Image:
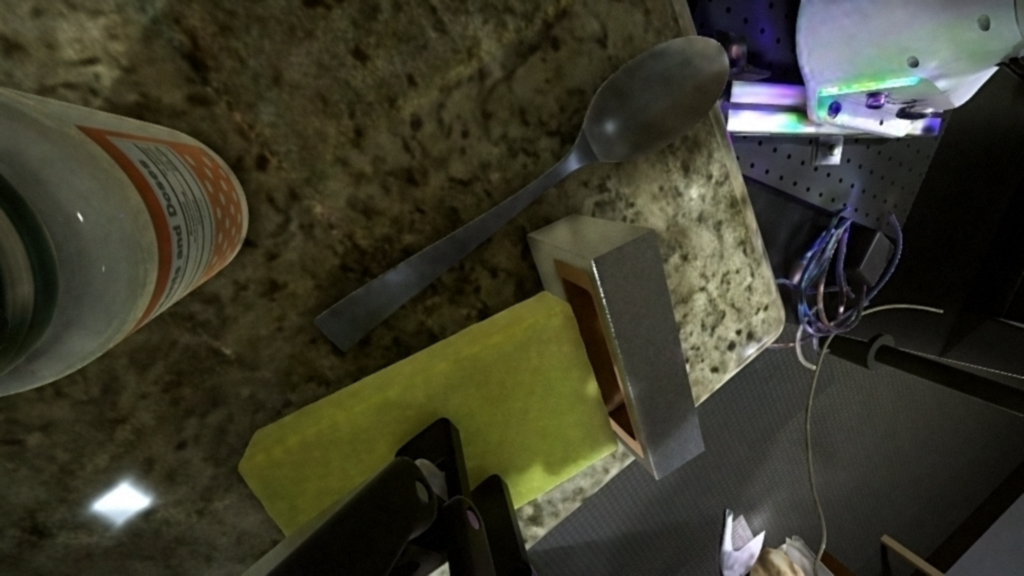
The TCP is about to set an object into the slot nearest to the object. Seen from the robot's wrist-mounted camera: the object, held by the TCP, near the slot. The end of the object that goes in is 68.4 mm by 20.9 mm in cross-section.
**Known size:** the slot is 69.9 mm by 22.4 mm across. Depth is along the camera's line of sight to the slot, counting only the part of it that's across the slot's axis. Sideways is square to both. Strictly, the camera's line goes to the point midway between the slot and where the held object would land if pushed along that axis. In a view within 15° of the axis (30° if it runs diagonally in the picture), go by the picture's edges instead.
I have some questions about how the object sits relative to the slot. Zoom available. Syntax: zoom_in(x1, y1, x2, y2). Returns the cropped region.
zoom_in(260, 66, 770, 576)
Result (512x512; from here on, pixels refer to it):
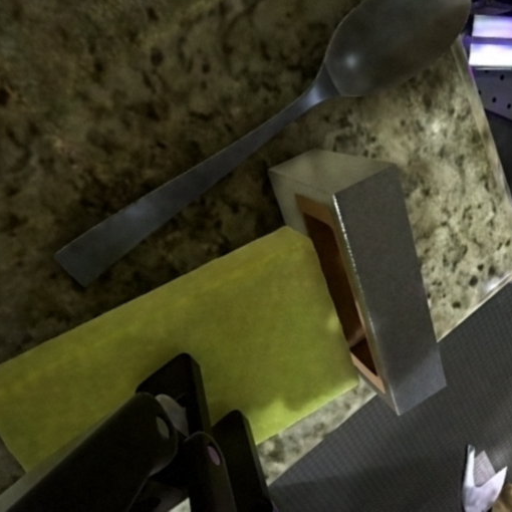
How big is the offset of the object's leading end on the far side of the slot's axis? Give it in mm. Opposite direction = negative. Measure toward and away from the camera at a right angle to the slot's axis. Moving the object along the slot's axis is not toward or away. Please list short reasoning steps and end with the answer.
Leading end at (326, 304), slot at (341, 296)
Gap along the axis ≈ 5.5 mm
Pushed straight in, it lands at (338, 297)
Its miss has a component of 3.0 px away from the camera
Scale that way ≈ 0.78 px/mm
Offset = 3.0 / 0.78 = 3.8 mm
Answer: 3.8
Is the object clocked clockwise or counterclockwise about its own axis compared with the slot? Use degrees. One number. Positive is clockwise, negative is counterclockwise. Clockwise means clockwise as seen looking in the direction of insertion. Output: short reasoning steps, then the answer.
Across its leading end, its midline runs from (300, 229) to (349, 369)
Matched to the slot, that would run from (302, 230) to (347, 367)
So it's rolled about 3° counterclockwise
Answer: -3
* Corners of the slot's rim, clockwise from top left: (302, 211), (331, 226), (378, 379), (348, 349)
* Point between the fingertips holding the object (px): (191, 403)
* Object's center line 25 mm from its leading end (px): (271, 334)
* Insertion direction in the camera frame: [0.88, -0.42, 0.21]
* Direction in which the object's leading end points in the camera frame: [0.88, -0.42, 0.21]
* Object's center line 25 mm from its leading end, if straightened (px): (271, 334)
